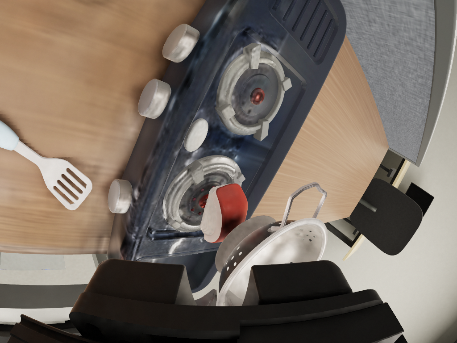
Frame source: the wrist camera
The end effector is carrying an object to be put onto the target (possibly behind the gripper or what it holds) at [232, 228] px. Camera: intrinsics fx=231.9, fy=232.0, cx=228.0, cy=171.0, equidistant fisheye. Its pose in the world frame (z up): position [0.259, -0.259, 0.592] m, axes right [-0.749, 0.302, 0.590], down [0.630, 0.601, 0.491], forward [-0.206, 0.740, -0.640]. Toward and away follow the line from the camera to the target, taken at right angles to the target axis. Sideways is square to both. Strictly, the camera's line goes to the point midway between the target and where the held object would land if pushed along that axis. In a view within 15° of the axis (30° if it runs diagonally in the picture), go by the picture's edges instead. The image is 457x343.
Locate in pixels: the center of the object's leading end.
(248, 247)
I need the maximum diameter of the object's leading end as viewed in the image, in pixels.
76 px
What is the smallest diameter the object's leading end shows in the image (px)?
44 px
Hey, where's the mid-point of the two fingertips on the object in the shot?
(220, 293)
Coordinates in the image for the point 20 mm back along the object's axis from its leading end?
(263, 263)
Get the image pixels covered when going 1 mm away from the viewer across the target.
0.6
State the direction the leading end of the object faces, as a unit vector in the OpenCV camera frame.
[-0.51, -0.37, 0.78]
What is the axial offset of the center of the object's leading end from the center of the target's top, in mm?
20.8 mm
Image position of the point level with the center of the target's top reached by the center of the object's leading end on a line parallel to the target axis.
(232, 231)
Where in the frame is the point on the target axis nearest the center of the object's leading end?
(249, 244)
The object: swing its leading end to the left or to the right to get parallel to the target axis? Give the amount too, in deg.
0°
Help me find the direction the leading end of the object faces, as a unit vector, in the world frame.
[-0.02, 0.20, -0.98]
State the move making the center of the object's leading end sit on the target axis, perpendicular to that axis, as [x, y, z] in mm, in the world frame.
[-1.6, -3.7, 0.0]
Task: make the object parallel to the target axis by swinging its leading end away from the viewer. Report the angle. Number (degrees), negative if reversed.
-11
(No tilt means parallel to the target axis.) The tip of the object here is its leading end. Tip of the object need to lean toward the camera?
Yes
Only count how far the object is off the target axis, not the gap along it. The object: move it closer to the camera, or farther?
Closer
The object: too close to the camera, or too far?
Too far
